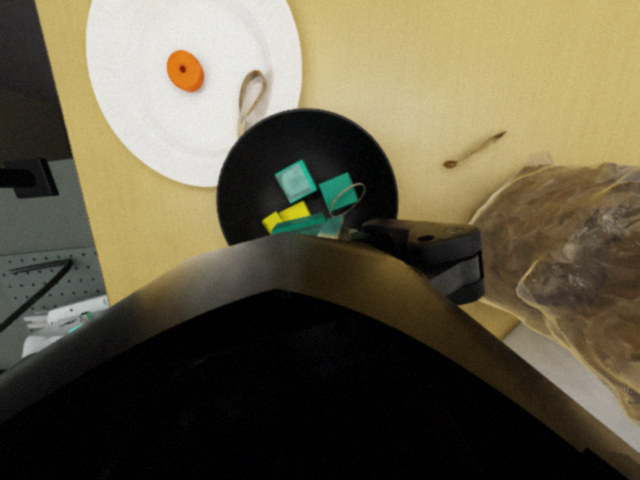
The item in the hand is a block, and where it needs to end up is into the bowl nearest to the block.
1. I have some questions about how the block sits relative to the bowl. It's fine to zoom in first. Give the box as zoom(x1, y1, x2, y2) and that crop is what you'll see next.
zoom(130, 0, 510, 380)
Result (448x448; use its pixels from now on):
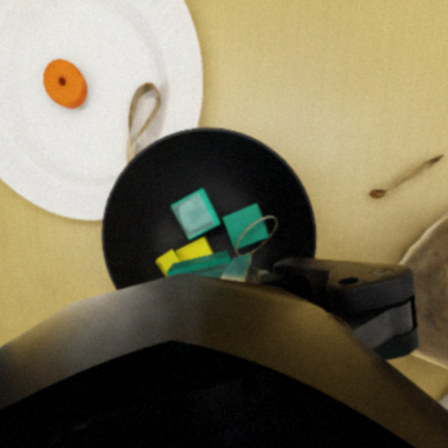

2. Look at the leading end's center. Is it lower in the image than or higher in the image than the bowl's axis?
Lower

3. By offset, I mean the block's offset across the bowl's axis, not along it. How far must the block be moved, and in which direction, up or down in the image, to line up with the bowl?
22.3 mm up

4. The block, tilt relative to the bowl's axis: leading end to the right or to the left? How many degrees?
Unclear from this view: probably between 36° left and 2° right. A closer look or another angle would help.

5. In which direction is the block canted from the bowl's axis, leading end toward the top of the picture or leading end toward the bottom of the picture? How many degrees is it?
Can't tell exactly from this view: probably between 21° up and 17° down. I'd look again from closer, or from another side.

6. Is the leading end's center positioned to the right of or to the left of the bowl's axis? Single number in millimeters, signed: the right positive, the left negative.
0.6

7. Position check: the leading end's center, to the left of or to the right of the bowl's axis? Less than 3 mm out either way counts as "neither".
neither

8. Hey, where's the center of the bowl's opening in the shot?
[207, 247]

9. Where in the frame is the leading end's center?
[205, 280]

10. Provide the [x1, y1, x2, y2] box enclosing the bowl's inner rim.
[104, 131, 313, 342]

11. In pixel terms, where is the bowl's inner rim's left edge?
[104, 247]

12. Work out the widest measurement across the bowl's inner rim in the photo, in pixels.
213 px

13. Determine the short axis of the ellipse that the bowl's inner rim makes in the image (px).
208 px

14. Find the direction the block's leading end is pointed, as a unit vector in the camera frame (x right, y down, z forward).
[-0.06, -0.26, 0.96]

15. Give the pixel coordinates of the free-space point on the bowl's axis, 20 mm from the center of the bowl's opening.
[204, 250]

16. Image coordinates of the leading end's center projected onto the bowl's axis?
[204, 250]

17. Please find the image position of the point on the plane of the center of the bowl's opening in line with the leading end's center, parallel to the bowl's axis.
[208, 275]

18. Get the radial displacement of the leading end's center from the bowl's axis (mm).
22.3 mm
